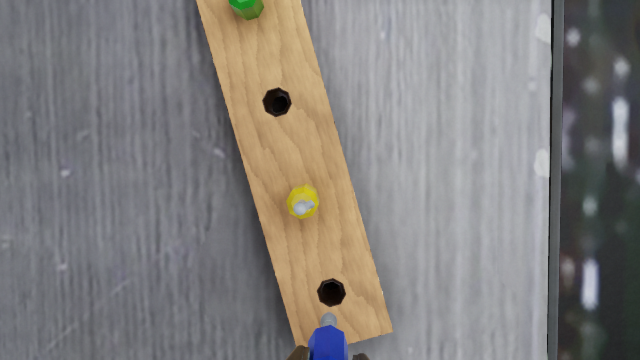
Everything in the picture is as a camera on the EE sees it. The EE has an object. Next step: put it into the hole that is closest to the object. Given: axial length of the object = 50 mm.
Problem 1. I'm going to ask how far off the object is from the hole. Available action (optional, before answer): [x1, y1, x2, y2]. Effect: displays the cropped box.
[250, 220, 390, 360]
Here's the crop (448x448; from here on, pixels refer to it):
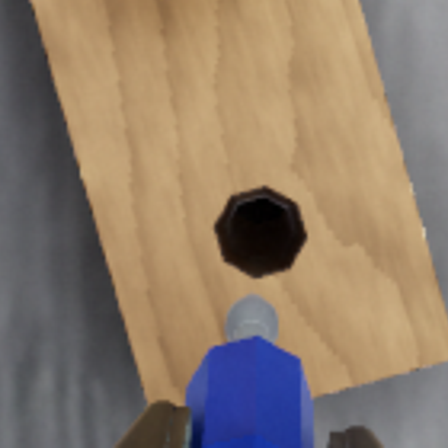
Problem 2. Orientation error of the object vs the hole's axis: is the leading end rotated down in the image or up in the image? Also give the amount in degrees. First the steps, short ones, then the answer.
Leading end at [252, 301]
20 mm back along its center line: [249, 410]
If it were straight, that would be at [253, 374]
The difference has a component of 37.1 px down in the image
At about 13.1 px/mm, that's 37.1 / 13.1 = 2.8 mm
Its back end leans asin(2.8 / 20) = 8° that way, so its leading end points up in the image
Final answer: 8° up
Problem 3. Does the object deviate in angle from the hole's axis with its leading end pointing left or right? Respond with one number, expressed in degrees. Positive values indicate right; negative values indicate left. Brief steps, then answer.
Leading end at [252, 301]
20 mm back along its center line: [249, 410]
If it were straight, that would be at [253, 374]
The difference has a component of 3.8 px left
At about 13.33 px/mm, that's 3.8 / 13.33 = 0.3 mm
Its back end leans asin(0.3 / 20) = 1° that way, so its leading end points right
Final answer: 1
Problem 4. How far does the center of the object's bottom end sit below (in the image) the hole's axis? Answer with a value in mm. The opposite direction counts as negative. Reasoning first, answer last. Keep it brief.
Leading end at [252, 301], hole at [260, 232]
Gap along the axis ≈ 33.1 mm
Pushed straight in, it lands at [252, 212]
Its miss has a component of 20.2 px up in the image
Scale that way ≈ 9.73 px/mm
Offset = 20.2 / 9.73 = 2.1 mm
Final answer: -2.1
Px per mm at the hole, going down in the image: 9.7
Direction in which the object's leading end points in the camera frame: [0.03, -0.20, 0.98]
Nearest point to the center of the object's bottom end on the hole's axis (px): [262, 325]
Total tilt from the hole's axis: 8°
